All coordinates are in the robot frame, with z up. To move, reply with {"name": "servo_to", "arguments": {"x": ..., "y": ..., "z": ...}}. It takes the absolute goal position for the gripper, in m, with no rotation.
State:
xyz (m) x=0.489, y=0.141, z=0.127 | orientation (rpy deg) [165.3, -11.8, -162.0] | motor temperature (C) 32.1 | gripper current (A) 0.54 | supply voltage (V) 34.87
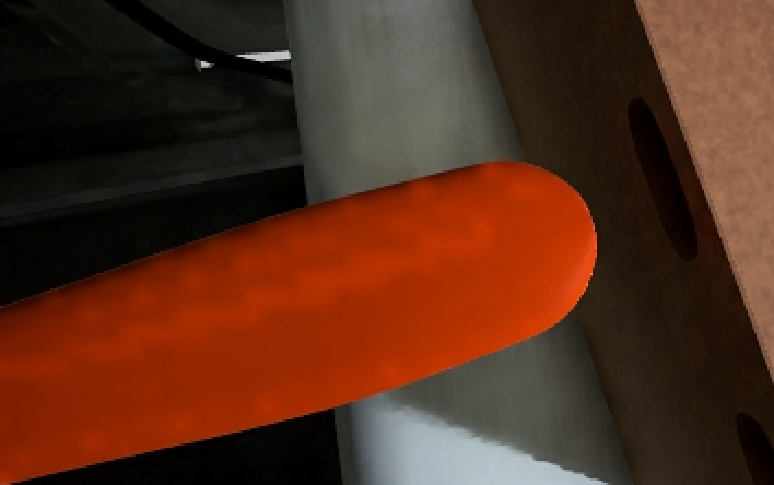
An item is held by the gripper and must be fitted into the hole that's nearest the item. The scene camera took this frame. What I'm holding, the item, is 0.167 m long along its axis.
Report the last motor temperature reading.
32.1 C
